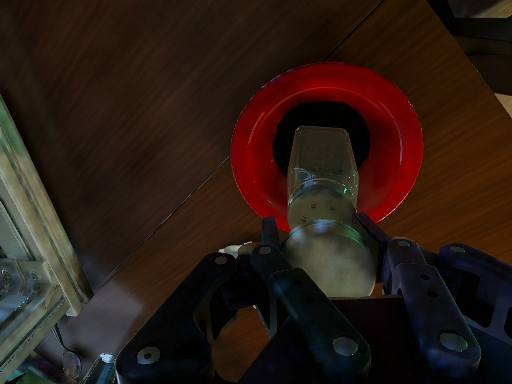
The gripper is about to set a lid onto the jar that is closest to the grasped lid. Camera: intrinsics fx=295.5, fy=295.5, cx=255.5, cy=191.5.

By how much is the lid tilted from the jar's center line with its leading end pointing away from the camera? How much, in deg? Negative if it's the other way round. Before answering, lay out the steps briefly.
Leading end at (323, 262)
10 mm back along its center line: (328, 274)
If it were straight, that would be at (324, 277)
The difference has a component of 2.5 px towards the camera
At about 1.63 px/mm, that's 2.5 / 1.63 = 1.5 mm
Its tail end leans asin(1.5 / 10) = 9° that way, so its leading end points away from the camera
Final answer: 9
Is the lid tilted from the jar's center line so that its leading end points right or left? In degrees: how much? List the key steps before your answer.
Leading end at (323, 262)
10 mm back along its center line: (328, 274)
If it were straight, that would be at (324, 277)
The difference has a component of 4.1 px right
At about 2.25 px/mm, that's 4.1 / 2.25 = 1.8 mm
Its tail end leans asin(1.8 / 10) = 10° that way, so its leading end points left
Final answer: Left, 10°
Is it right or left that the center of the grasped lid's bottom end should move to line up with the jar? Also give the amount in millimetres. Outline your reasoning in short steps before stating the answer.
Leading end at (323, 262), jar at (321, 220)
Gap along the axis ≈ 36.0 mm
Pushed straight on, it lands at (321, 221)
Its miss has a component of 0.5 px left
Scale that way ≈ 1.73 px/mm
Offset = 0.5 / 1.73 = 0.3 mm
Final answer: Right, 0.3 mm
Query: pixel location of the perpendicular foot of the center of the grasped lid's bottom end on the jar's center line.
(324, 262)
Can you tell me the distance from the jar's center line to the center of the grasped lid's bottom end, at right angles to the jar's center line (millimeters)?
0.3 mm
